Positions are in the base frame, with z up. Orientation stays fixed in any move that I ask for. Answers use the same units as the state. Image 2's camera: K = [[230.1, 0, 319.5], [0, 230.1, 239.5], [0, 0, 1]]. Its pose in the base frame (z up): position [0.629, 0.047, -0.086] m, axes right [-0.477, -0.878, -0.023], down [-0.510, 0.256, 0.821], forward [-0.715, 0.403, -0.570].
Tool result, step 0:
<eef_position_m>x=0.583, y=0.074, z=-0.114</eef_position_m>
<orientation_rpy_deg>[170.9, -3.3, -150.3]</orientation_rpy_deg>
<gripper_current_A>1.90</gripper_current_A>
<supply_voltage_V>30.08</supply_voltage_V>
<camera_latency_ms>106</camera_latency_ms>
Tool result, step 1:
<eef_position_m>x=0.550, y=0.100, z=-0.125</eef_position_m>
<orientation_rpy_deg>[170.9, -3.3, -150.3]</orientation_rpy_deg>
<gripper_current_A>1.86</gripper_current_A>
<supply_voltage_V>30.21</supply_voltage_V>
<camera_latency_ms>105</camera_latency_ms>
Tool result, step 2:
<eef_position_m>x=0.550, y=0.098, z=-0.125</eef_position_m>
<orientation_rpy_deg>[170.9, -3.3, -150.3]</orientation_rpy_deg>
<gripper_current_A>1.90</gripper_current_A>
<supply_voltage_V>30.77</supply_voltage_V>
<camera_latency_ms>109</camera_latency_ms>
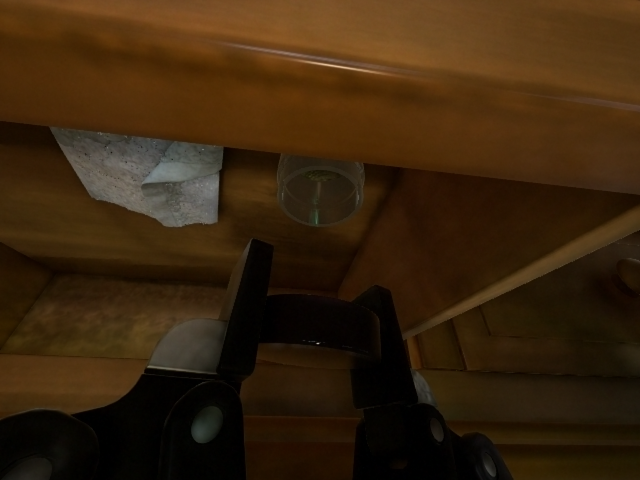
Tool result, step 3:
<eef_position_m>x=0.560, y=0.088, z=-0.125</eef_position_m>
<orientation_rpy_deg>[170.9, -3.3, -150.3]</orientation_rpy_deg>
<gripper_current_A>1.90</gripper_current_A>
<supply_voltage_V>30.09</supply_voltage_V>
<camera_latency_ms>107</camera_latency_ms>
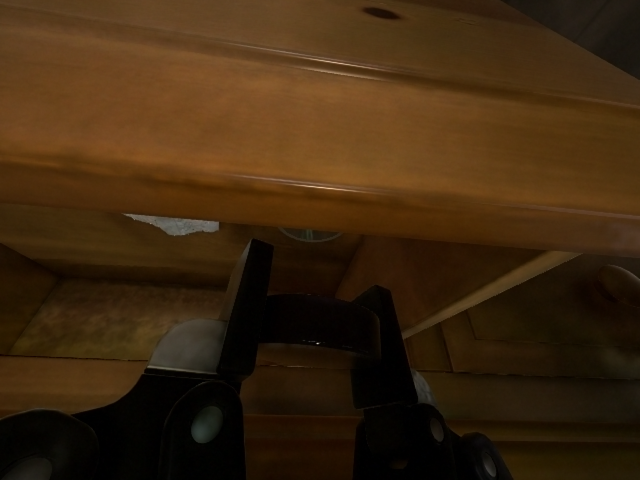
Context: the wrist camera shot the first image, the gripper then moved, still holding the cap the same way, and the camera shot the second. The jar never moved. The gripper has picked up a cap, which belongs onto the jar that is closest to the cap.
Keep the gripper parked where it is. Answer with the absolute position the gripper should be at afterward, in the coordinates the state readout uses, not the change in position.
x=0.560, y=0.088, z=-0.125

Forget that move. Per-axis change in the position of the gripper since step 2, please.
x=0.010, y=-0.010, z=0.000

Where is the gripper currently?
x=0.560, y=0.088, z=-0.125

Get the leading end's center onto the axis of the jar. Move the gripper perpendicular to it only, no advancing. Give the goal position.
x=0.552, y=0.095, z=-0.125
